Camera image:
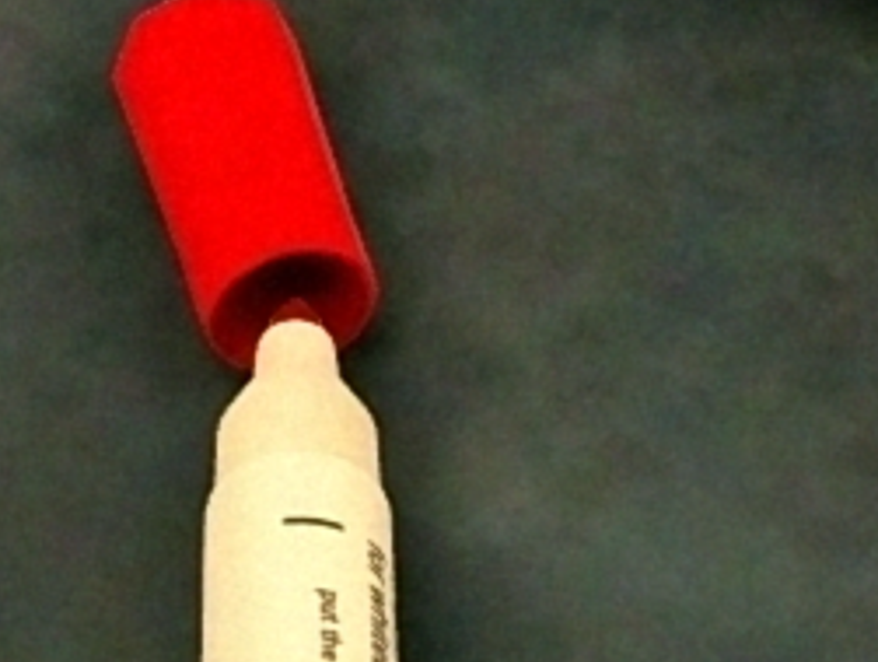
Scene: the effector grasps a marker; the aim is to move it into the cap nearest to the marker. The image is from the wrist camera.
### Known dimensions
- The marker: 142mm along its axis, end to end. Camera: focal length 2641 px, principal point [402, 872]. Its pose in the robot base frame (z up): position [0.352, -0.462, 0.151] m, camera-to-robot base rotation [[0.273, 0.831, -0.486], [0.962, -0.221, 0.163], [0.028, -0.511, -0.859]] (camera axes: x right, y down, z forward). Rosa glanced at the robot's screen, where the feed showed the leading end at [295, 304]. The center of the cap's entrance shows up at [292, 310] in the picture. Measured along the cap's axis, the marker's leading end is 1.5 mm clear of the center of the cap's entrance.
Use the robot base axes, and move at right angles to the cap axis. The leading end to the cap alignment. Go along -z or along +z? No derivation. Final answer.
-z
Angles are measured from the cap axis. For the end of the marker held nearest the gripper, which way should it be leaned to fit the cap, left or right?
right
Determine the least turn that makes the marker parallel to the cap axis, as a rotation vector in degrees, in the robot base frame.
[0, 9, 14]
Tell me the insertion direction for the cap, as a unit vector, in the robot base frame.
[-1.00, 0.00, 0.00]
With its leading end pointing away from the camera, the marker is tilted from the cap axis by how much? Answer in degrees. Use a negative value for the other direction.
11.6
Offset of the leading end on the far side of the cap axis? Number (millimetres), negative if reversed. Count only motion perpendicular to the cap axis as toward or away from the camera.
-2
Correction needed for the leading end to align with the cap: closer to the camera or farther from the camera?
farther
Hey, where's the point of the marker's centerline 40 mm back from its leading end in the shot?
[299, 646]
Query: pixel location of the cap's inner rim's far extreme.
[308, 359]
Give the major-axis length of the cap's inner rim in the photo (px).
156 px
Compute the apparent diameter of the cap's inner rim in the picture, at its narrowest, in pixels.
105 px
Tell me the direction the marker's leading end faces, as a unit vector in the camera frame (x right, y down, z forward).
[-0.03, -0.78, 0.63]
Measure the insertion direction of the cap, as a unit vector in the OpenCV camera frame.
[-0.27, -0.83, 0.48]
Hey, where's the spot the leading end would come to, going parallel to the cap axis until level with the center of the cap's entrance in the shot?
[290, 291]
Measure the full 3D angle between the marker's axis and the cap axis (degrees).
16.4°
